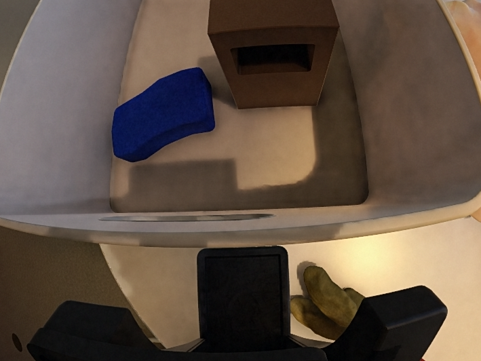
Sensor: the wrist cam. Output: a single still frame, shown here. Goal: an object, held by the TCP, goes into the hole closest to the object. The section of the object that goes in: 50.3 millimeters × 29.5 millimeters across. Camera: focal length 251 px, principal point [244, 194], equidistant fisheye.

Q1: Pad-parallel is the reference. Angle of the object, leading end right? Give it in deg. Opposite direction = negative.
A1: 0

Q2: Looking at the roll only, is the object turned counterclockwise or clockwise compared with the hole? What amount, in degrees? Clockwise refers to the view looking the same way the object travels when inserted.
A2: Clockwise, 9°

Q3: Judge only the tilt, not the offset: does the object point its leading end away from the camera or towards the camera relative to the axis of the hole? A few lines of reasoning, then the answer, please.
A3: If it were straight, the object would be seen about 96° from end-on
It's seen about 87° from end-on
Its back end leans 96 - 87 = 9° towards the camera, so its leading end points away from the camera
Answer: Away

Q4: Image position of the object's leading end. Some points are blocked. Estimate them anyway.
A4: [242, 247]

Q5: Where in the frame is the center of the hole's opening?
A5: [273, 59]

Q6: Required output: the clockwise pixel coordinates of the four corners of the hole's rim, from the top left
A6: [229, 48], [315, 43], [310, 71], [238, 75]

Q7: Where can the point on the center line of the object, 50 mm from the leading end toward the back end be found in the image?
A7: [245, 329]

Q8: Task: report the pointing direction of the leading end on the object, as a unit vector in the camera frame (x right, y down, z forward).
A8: [-0.04, -0.97, 0.26]

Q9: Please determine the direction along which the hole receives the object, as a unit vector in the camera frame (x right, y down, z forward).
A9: [-0.02, -0.99, 0.10]

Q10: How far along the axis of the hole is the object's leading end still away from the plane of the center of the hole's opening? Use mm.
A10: 125.0 mm

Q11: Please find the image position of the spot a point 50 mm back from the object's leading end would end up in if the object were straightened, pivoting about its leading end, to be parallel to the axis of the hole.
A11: [244, 325]

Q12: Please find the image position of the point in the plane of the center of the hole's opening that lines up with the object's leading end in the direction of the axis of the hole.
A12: [239, 62]
